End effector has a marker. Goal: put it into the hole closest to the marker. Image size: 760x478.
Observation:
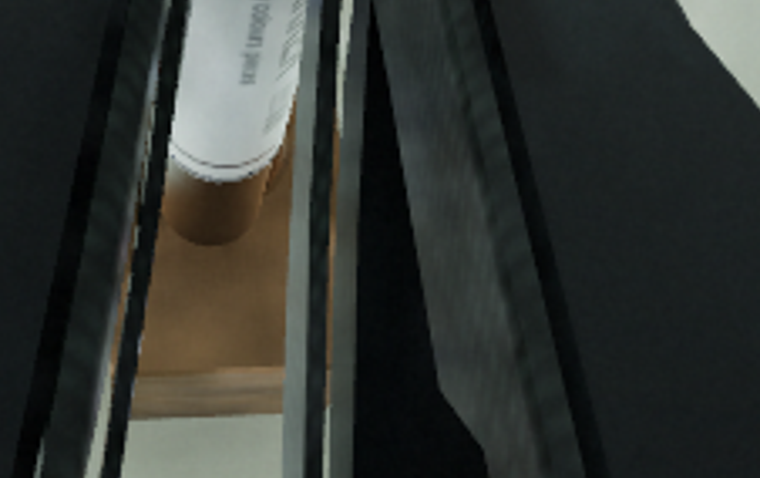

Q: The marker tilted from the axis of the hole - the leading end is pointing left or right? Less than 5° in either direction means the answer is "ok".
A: ok
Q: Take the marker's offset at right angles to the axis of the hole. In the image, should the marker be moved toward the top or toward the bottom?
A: Top
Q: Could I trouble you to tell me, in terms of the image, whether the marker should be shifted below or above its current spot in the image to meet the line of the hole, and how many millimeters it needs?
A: Above, 6.7 mm
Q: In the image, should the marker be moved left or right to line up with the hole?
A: Right
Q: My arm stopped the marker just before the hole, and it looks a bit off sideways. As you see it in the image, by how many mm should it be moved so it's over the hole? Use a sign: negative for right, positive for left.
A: -1.2 mm
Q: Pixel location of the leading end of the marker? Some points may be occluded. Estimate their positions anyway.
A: (210, 198)
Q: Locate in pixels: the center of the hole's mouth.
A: (220, 140)
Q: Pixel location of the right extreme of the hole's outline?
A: (287, 141)
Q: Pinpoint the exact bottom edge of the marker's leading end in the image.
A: (210, 248)
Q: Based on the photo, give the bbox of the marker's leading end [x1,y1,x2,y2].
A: [159, 149, 260, 247]
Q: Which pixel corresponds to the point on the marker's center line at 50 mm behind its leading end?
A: (234, 38)
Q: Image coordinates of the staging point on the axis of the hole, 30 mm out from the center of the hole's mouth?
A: (235, 48)
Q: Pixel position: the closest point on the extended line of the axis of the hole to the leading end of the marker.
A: (221, 133)
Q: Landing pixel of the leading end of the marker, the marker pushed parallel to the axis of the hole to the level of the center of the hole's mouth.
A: (209, 204)
